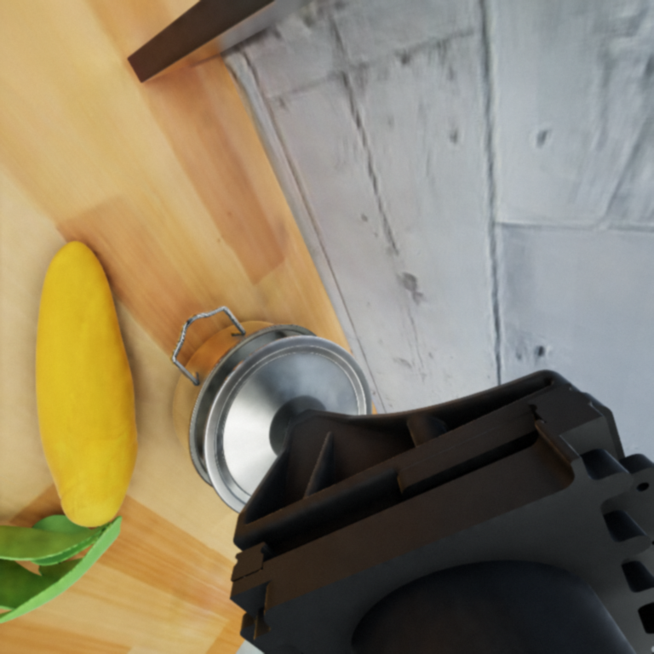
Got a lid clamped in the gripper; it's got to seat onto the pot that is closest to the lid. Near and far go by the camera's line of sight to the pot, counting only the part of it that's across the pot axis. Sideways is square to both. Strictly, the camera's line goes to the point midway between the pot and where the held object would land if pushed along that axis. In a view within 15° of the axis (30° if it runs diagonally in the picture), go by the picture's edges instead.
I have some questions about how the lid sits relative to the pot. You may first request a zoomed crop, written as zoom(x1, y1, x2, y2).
zoom(110, 240, 430, 560)
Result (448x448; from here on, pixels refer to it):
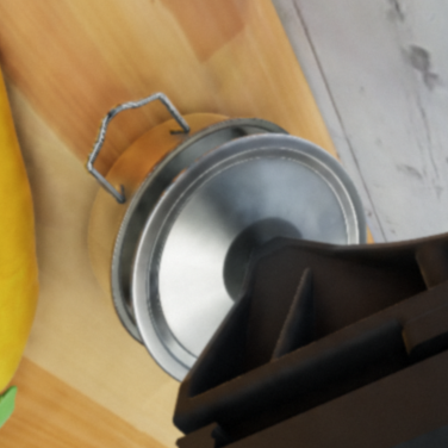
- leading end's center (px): [262, 261]
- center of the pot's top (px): [229, 236]
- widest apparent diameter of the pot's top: 259 px
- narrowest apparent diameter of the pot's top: 174 px
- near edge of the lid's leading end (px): [158, 195]
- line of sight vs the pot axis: 46.5°
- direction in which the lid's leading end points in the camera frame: [-0.53, -0.07, 0.85]
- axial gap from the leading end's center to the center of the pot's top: 1.76 cm
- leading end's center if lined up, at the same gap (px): [258, 254]

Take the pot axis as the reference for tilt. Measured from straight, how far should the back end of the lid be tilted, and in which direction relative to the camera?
17.5°, away from the camera

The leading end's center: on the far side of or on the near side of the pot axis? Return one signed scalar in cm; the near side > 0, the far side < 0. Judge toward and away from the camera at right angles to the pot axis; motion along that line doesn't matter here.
-0.42

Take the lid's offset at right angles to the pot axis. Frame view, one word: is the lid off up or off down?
down

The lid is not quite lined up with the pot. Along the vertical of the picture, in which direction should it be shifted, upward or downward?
Upward
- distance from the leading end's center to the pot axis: 0.44 cm
